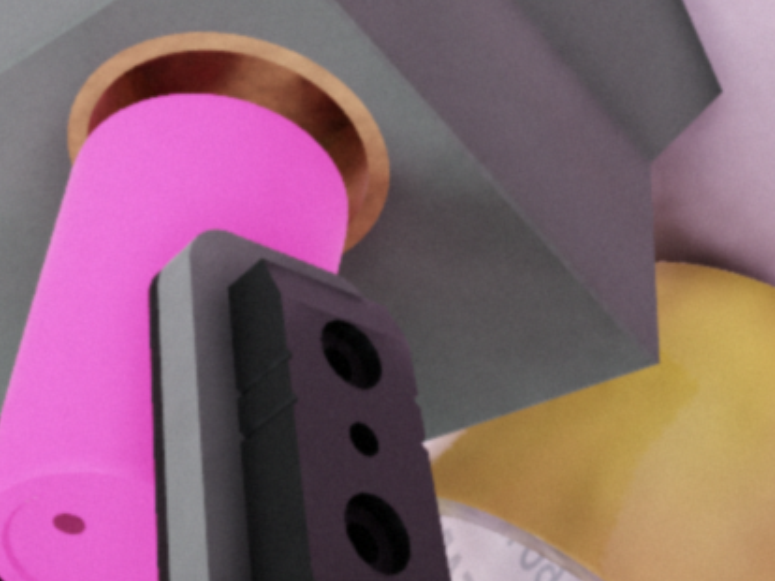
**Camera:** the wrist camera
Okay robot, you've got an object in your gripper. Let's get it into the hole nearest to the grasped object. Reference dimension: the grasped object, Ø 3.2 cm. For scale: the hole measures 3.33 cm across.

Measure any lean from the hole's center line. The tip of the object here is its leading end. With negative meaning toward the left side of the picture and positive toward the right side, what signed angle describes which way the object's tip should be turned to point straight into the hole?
+2°

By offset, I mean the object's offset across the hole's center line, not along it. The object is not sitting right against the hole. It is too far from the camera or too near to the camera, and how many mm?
Too far from the camera, by 2 mm.

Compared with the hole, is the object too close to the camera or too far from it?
Too far

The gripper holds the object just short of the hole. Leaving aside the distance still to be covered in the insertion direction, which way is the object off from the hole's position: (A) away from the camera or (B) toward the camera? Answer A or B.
A

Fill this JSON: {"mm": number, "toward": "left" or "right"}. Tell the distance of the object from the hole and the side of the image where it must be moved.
{"mm": 1, "toward": "right"}

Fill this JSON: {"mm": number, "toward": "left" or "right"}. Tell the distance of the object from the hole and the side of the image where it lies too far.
{"mm": 1, "toward": "left"}
